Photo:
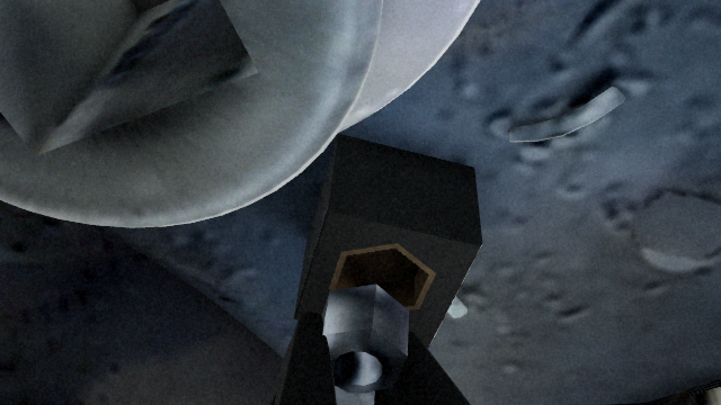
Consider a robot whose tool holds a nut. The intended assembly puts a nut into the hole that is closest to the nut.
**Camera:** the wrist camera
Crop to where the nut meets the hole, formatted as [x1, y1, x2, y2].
[160, 165, 400, 405]
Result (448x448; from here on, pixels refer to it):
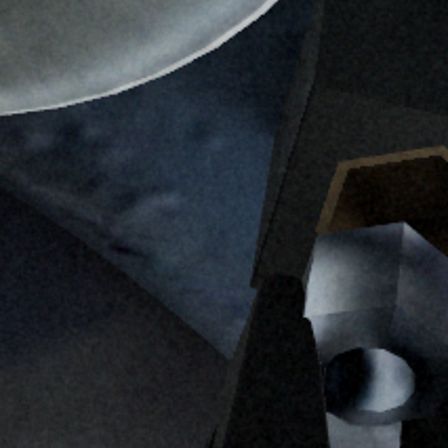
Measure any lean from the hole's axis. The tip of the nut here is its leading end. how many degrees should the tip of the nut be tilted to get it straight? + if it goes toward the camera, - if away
+5°
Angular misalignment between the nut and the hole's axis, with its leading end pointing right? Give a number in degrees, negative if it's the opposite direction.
2
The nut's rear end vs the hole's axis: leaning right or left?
Left
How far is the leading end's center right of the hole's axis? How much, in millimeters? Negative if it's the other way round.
-3.0
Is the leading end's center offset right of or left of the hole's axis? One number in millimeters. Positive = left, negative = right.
3.0
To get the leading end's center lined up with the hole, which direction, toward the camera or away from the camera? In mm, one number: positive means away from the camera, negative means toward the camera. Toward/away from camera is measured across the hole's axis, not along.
-0.3
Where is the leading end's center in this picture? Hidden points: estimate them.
[380, 283]
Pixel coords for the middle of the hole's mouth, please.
[413, 216]
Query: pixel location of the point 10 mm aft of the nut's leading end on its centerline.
[371, 360]
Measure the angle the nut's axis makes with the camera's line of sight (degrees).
44
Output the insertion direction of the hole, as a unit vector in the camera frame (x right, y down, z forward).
[0.06, -0.64, 0.77]
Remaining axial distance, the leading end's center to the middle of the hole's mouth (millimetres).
9.0 mm
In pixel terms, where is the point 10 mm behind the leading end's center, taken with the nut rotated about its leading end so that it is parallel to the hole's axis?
[374, 366]
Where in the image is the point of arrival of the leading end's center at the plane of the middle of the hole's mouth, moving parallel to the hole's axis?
[384, 217]
